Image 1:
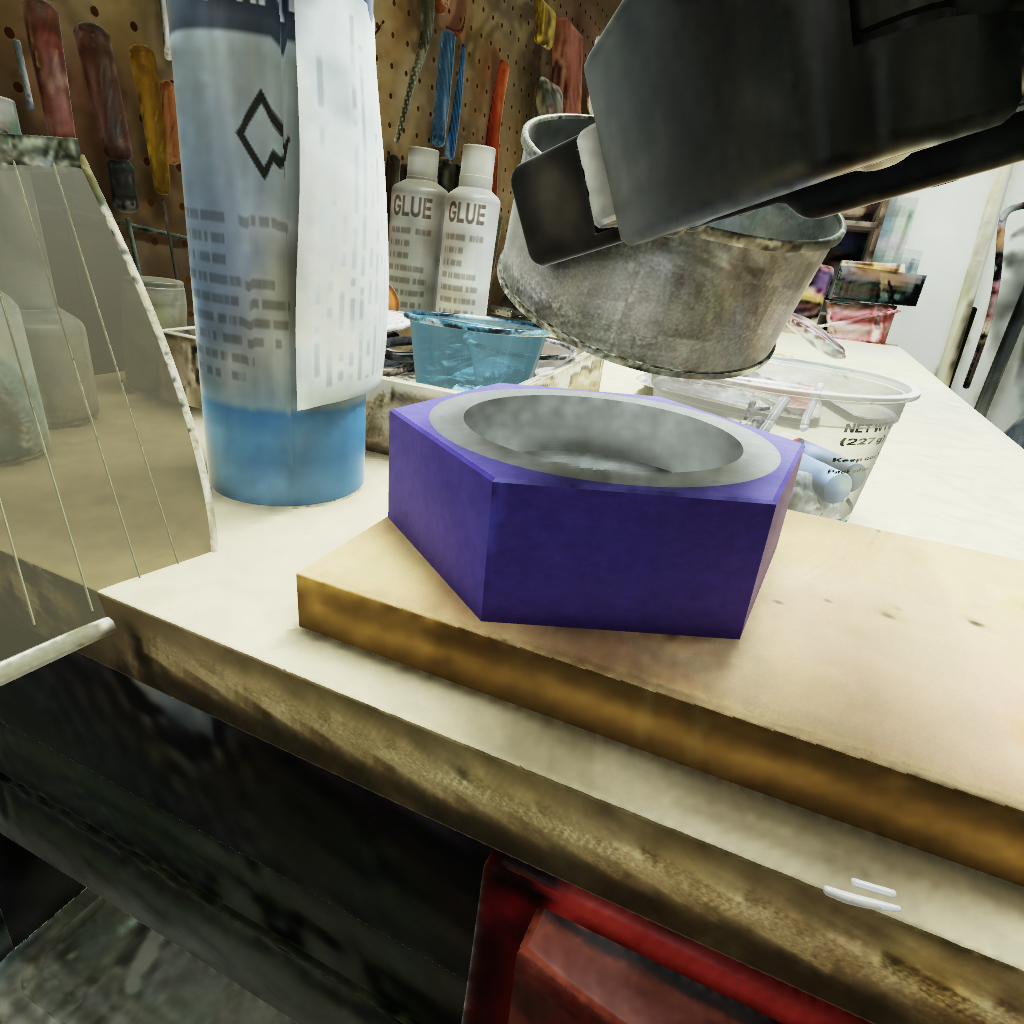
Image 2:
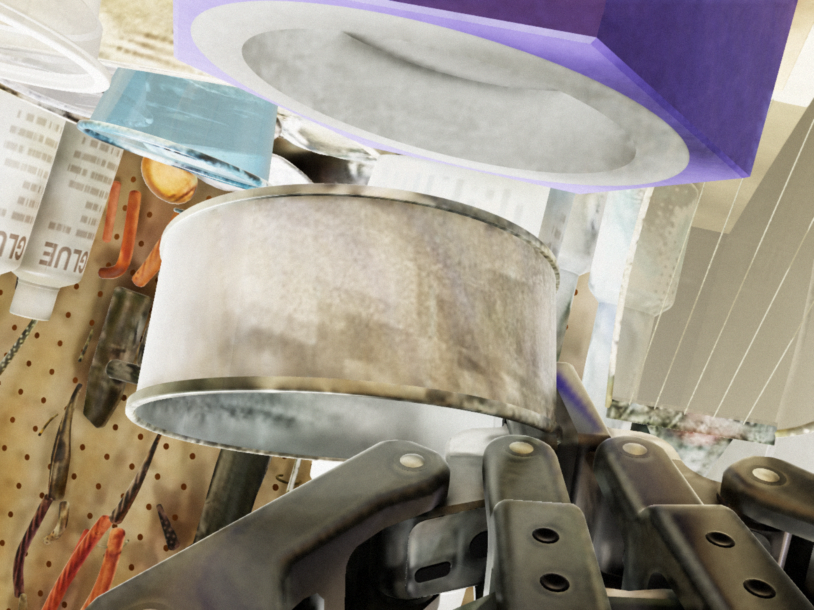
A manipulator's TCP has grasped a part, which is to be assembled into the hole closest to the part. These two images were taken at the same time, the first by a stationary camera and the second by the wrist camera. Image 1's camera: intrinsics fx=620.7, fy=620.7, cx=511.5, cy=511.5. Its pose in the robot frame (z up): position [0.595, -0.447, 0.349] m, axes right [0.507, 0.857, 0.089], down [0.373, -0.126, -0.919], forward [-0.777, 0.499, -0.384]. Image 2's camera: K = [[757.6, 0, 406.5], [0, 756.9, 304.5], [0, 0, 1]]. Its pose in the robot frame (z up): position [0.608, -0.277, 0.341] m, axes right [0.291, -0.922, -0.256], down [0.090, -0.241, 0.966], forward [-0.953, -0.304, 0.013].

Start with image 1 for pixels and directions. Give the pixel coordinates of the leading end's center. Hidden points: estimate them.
[635, 299]

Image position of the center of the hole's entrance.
[600, 426]

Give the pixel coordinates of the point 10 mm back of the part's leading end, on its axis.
[648, 266]

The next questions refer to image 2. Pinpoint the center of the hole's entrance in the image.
[436, 114]

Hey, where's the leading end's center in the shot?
[362, 273]

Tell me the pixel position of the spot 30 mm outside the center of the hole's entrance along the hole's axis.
[401, 246]

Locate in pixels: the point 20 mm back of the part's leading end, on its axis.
[354, 362]

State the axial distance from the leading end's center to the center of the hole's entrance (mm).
37.9

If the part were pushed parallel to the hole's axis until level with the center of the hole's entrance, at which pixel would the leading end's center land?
[407, 104]

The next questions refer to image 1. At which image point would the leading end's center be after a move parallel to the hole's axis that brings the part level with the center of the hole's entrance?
[616, 424]

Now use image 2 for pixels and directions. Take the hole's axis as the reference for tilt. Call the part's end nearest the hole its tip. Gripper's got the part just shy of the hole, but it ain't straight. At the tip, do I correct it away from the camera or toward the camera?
Toward

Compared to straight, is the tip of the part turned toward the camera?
No

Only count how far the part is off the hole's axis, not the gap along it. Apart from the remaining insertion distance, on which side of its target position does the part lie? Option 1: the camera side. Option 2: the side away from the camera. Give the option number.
1

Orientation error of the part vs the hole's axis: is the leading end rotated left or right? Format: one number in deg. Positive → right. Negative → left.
-10
